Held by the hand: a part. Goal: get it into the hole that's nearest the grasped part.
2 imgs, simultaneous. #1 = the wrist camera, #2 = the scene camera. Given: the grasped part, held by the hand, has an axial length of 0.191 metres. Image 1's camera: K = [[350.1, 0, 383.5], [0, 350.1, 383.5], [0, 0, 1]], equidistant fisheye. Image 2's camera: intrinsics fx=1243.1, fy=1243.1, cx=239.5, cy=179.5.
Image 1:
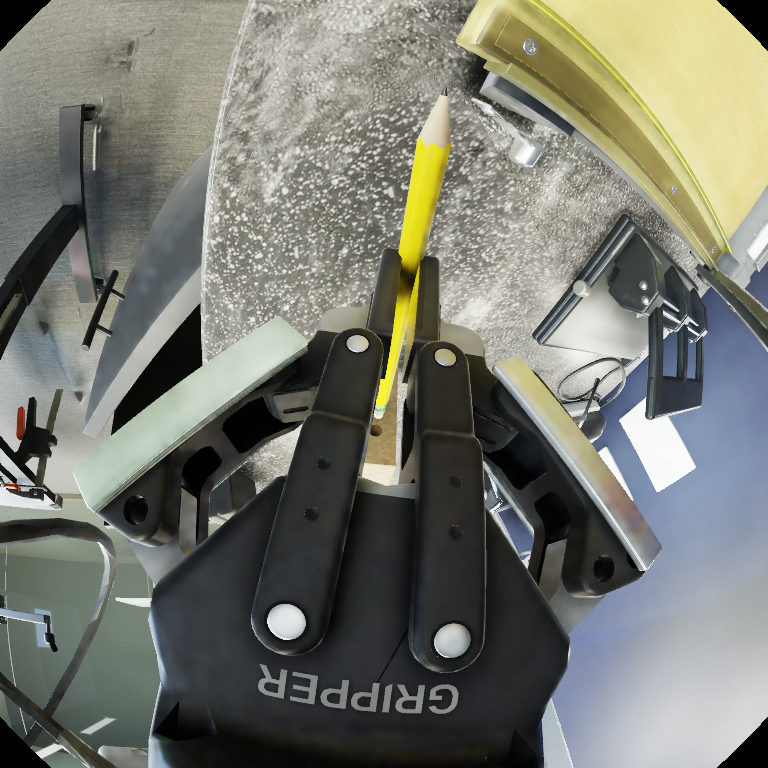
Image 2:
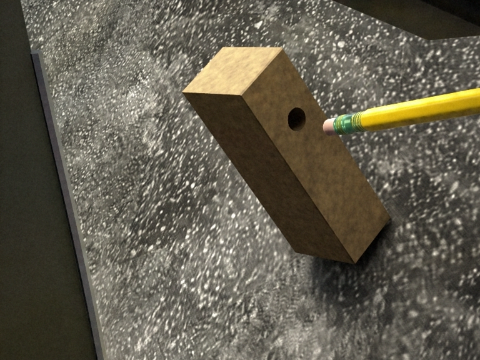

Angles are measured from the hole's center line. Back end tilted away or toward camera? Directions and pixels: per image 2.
toward
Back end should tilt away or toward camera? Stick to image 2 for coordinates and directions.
away
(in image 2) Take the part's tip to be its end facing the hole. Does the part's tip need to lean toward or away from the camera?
It needs to lean toward the camera.
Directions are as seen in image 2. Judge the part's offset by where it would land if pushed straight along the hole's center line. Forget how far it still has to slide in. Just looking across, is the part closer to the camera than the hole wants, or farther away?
farther away
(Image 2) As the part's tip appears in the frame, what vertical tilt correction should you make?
Tip tilted up
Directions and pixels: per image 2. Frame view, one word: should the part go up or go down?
up
